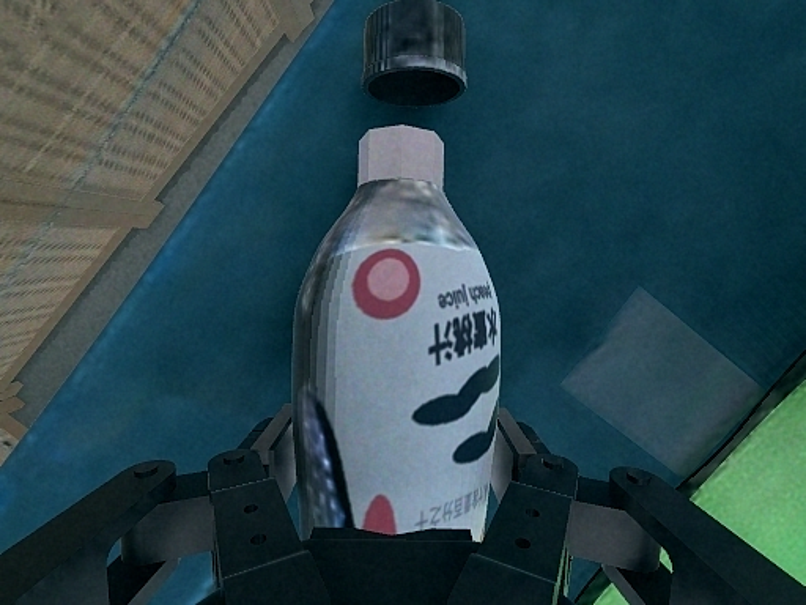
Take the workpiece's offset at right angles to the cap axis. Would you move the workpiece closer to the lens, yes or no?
Yes
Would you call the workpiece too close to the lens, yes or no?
No
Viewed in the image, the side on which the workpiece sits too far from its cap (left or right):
Left
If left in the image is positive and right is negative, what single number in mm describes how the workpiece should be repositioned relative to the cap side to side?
-3.9 mm
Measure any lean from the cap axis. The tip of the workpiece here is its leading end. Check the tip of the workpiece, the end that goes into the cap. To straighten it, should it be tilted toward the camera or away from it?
Toward the camera
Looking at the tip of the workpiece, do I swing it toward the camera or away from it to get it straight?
Toward
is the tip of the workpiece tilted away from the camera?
yes
